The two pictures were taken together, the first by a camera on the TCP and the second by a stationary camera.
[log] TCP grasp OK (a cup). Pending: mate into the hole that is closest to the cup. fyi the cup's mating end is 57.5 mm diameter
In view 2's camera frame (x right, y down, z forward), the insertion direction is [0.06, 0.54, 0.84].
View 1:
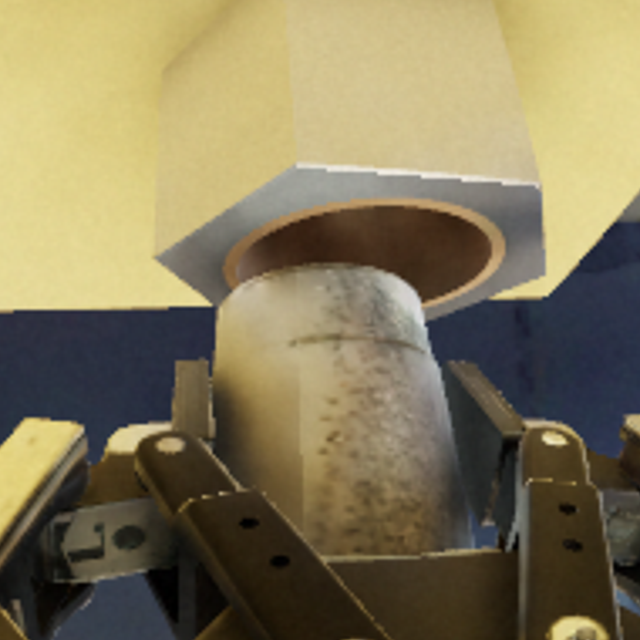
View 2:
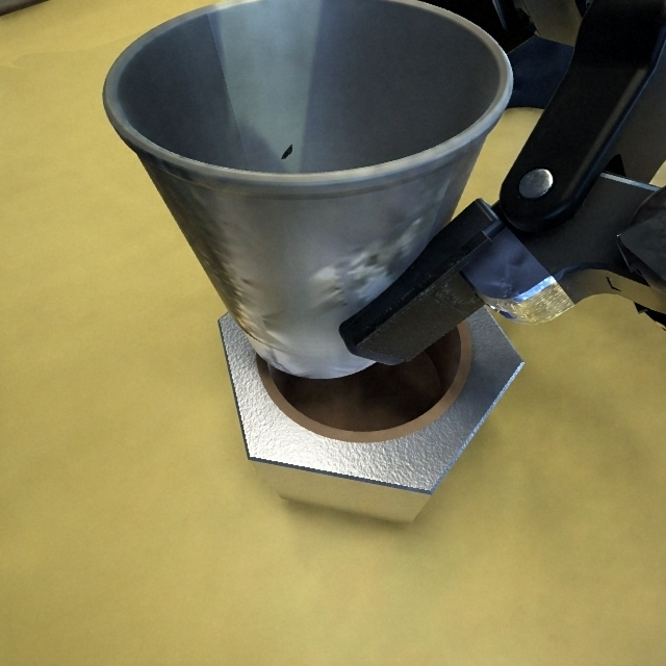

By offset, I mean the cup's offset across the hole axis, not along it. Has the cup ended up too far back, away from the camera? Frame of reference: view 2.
Yes
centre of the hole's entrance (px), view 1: [365, 268]
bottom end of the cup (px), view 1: [318, 307]
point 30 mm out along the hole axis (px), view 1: [374, 393]
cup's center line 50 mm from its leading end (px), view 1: [329, 516]
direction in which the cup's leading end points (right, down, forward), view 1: [-0.01, -0.91, 0.42]
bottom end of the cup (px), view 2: [323, 313]
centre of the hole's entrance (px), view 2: [362, 339]
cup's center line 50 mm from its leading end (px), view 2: [315, 171]
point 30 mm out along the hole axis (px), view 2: [362, 277]
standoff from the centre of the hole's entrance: 6 mm
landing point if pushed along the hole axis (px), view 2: [325, 324]
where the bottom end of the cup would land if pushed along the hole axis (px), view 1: [316, 282]
